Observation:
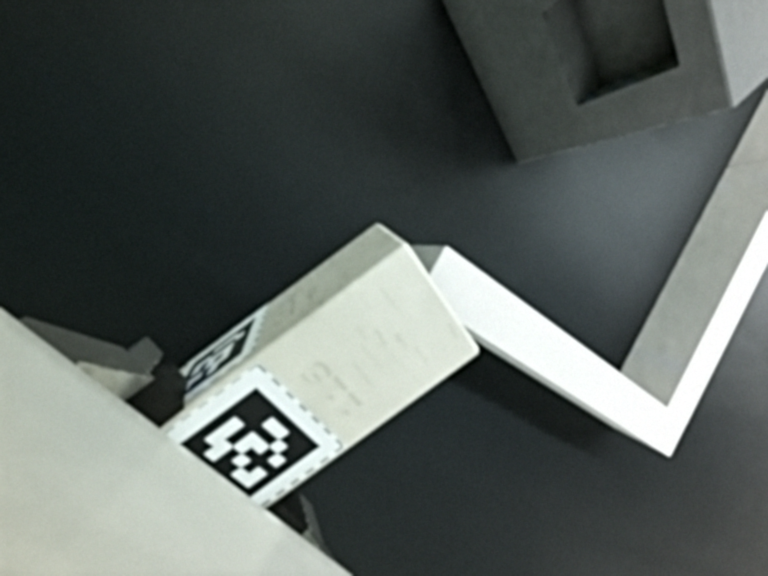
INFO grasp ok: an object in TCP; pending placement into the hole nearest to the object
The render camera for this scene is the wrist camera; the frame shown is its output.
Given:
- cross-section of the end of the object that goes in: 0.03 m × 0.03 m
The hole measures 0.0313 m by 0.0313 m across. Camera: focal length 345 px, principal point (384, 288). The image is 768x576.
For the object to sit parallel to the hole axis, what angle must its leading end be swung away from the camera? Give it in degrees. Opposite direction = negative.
13

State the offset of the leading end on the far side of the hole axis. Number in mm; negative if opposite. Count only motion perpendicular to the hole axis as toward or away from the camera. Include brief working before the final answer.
Leading end at (424, 280), hole at (604, 37)
Gap along the axis ≈ 88.4 mm
Pushed straight in, it lands at (649, 93)
Its miss has a component of 4.8 px towards the camera
Scale that way ≈ 3.89 px/mm
Offset = 4.8 / 3.89 = 1.2 mm
=> -1.2

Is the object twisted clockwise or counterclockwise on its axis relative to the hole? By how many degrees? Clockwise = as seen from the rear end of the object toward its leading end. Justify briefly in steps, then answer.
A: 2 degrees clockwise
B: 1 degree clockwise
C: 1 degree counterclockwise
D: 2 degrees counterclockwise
Across its leading end, its midline runs from (389, 230) to (454, 324)
Matched to the hole, that would run from (389, 230) to (455, 325)
So it's rolled about 2° clockwise
=> A

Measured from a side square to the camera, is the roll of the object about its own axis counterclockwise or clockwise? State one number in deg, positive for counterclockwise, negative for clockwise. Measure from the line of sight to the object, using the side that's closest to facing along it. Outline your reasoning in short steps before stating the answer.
Across its leading end, its midline runs from (389, 230) to (454, 324)
Square to the camera, that would run from (387, 231) to (462, 331)
So it's rolled about 24° clockwise
=> -24
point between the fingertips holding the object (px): (202, 456)
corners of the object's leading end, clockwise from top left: (377, 222), (406, 242), (481, 352), (435, 304)
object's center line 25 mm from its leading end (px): (341, 342)
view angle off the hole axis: 36 degrees
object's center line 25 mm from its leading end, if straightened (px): (342, 348)
